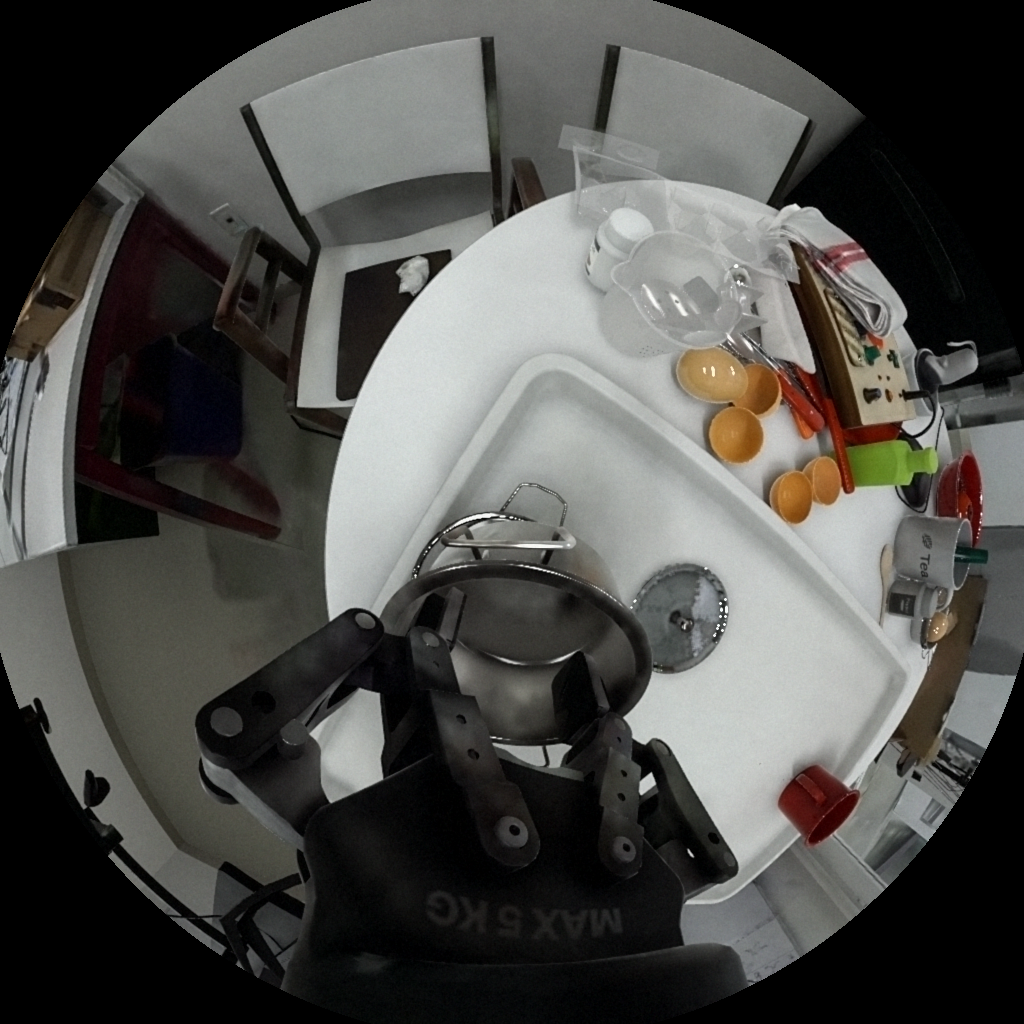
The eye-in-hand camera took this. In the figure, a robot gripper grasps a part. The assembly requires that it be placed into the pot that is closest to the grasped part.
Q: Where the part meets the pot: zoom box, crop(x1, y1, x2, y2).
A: crop(350, 430, 690, 770)
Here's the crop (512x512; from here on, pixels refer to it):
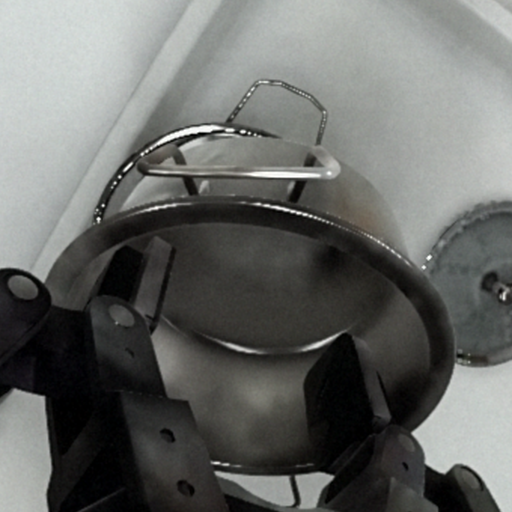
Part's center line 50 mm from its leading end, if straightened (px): (270, 322)
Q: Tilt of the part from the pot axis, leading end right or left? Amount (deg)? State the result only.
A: Right, 8°
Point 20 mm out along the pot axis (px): (216, 272)
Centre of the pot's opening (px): (218, 256)
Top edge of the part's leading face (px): (253, 134)
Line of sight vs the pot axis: 15°
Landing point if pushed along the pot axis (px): (255, 234)
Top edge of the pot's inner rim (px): (217, 131)
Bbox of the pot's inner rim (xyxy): [98, 133, 341, 366]
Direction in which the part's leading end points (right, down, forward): [0.13, -0.42, 0.90]
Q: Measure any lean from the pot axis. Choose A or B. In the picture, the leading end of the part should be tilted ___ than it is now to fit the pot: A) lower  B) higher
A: A
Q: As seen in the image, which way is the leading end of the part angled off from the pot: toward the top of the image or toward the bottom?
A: top
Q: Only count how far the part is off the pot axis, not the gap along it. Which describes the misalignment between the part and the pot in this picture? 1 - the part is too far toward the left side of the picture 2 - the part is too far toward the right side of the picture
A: 2
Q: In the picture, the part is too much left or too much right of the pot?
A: Too much right
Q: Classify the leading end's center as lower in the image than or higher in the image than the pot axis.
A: Higher
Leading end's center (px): (259, 259)
